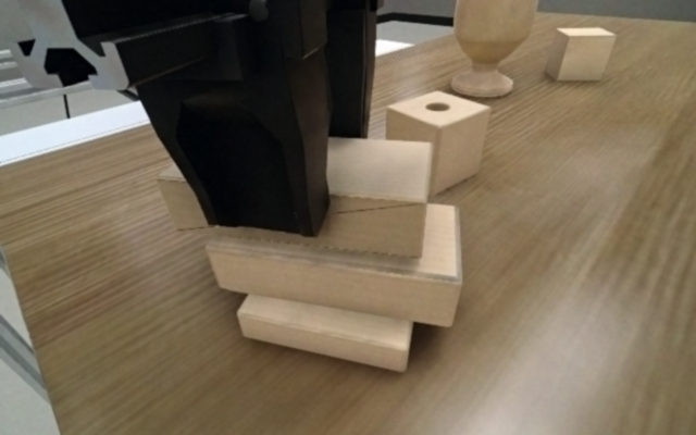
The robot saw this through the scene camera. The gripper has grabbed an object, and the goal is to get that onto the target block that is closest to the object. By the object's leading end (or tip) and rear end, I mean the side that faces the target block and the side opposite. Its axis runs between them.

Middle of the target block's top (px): (338, 224)
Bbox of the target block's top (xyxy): [201, 184, 463, 282]
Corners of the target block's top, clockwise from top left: (253, 184), (460, 203), (463, 282), (201, 247)
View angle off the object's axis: 56 deg
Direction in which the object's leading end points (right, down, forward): [0.05, 0.81, 0.58]
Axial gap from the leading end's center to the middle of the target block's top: 1.2 mm
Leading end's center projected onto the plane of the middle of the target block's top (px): (308, 214)

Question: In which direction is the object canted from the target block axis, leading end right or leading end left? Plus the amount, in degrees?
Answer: 0 deg

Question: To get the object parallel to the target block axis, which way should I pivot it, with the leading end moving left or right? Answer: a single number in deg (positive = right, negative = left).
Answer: 0

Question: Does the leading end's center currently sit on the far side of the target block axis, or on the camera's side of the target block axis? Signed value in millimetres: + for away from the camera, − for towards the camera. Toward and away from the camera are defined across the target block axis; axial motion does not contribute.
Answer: +5.4

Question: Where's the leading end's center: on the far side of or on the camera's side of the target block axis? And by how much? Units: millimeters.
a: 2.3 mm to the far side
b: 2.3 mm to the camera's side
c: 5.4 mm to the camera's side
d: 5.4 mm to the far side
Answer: d

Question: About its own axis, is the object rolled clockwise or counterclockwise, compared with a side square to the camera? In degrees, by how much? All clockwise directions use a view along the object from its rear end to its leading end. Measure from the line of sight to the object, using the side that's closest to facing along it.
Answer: 23 deg clockwise

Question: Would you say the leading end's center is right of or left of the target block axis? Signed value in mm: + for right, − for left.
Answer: -7.4

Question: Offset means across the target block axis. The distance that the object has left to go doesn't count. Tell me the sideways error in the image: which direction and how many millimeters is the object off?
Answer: Left, 7.4 mm

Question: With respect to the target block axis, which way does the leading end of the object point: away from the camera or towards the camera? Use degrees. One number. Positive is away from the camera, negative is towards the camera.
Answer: -1
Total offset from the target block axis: 9.2 mm
